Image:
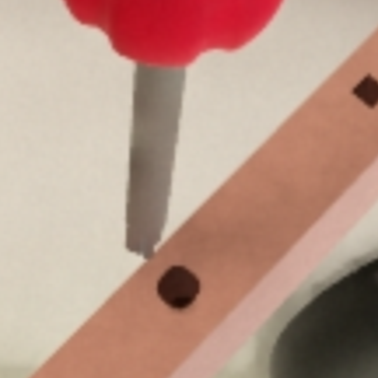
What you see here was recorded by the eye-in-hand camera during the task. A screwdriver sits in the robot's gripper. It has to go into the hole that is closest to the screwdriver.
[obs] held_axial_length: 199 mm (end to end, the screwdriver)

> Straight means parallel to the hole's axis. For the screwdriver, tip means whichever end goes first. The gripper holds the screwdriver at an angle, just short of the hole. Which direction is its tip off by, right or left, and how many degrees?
Left, 6 degrees

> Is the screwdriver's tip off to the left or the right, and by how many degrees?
The left, 6°

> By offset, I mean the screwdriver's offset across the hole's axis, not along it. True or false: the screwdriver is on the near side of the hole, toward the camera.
False

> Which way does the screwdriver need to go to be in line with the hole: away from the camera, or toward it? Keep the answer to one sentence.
It needs to go toward the camera.

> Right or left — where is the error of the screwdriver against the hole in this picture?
Left

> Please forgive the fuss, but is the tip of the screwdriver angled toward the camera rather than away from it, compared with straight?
No

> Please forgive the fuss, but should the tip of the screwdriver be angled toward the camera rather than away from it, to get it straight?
Yes
